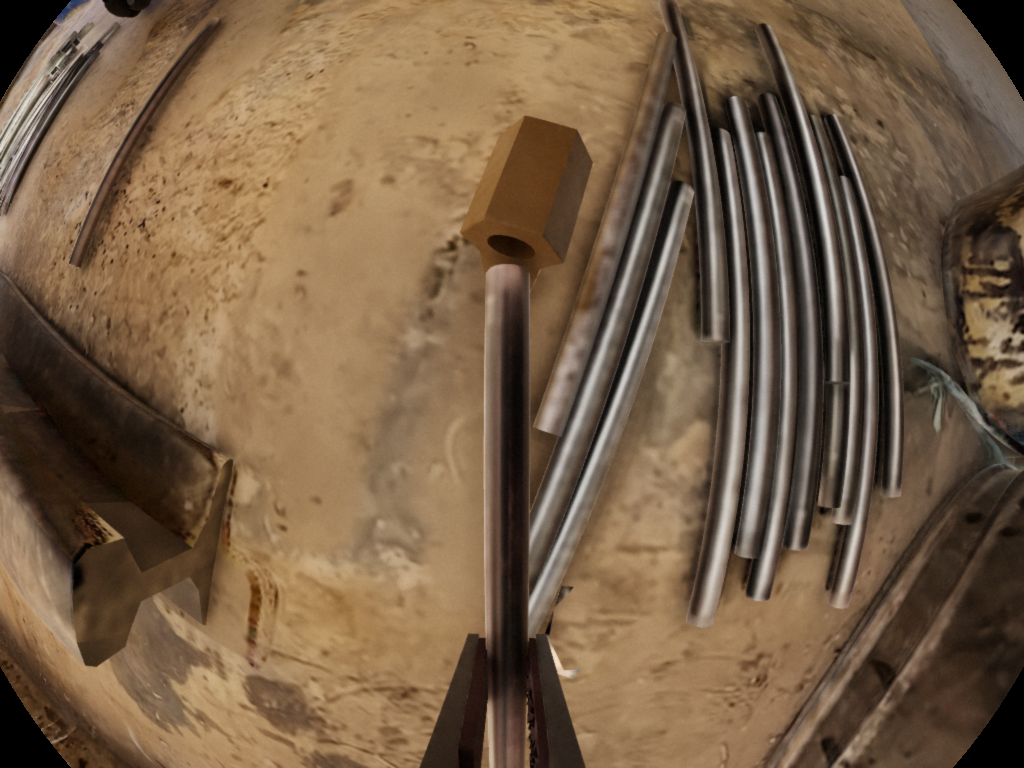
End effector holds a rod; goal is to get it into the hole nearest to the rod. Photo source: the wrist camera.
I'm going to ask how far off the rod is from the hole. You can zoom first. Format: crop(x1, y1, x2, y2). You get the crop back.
crop(380, 160, 630, 410)
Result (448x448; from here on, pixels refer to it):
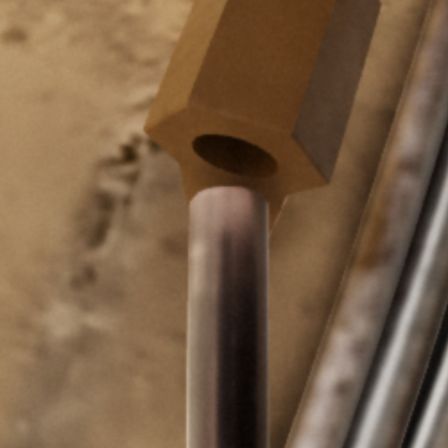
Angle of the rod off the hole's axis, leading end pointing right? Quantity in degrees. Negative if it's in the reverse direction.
-17
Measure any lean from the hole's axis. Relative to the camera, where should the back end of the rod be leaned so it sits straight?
Away from the camera
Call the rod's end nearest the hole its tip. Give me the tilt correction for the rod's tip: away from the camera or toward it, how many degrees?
Toward the camera, 3°
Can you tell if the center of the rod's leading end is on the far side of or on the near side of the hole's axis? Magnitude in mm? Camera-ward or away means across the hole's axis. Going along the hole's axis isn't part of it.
far side, 9.1 mm
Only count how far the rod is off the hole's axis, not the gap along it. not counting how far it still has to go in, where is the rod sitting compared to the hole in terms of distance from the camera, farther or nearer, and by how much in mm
farther, 9.1 mm
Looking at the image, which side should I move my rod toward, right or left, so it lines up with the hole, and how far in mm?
Left, 1.1 mm
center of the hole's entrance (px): [235, 156]
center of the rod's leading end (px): [228, 198]
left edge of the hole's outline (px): [191, 143]
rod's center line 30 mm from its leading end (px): [227, 387]
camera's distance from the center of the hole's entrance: 10.8 cm
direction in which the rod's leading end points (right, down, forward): [0.00, -1.00, 0.09]
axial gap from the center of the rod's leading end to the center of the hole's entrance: 3.4 mm
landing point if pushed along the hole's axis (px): [235, 179]
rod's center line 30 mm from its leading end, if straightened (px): [170, 379]
